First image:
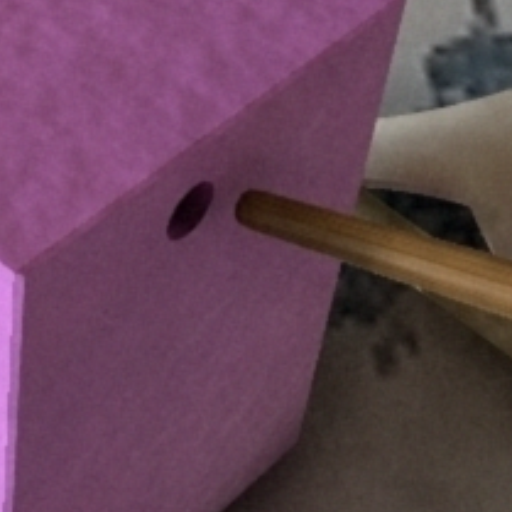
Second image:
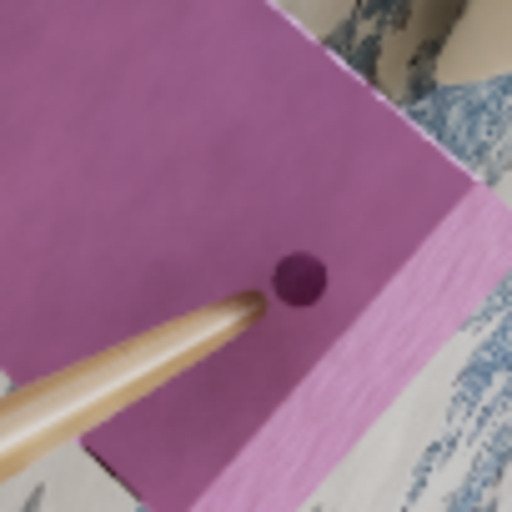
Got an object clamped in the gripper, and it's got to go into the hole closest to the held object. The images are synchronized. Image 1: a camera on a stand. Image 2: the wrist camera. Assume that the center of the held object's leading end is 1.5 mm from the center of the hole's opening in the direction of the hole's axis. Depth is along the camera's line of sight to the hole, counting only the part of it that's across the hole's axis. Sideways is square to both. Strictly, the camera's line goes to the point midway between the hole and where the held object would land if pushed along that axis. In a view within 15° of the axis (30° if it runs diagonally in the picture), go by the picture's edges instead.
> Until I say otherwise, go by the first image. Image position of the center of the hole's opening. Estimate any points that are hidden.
[190, 211]

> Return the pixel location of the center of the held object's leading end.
[241, 205]

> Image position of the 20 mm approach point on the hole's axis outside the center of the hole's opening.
[407, 365]

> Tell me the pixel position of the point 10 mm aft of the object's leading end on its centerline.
[364, 243]

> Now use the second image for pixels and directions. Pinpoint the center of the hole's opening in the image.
[300, 279]

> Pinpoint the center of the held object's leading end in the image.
[255, 303]

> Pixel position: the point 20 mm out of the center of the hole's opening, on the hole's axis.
[242, 244]

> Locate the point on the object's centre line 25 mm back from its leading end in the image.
[172, 347]

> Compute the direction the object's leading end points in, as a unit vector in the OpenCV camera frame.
[0.32, -0.15, 0.94]

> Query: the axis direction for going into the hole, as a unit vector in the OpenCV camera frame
[0.30, 0.14, 0.94]

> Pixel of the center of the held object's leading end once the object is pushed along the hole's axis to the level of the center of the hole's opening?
[259, 305]

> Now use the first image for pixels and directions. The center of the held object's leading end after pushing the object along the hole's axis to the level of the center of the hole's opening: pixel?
[226, 195]

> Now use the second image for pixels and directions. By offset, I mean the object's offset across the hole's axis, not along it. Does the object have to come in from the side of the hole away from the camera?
Yes

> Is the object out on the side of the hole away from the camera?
Yes

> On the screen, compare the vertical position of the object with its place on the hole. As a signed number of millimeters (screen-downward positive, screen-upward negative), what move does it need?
-3.9 mm

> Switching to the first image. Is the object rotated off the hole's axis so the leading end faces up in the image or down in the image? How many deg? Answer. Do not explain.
down, 17°

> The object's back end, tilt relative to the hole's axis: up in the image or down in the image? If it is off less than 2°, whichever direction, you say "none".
up
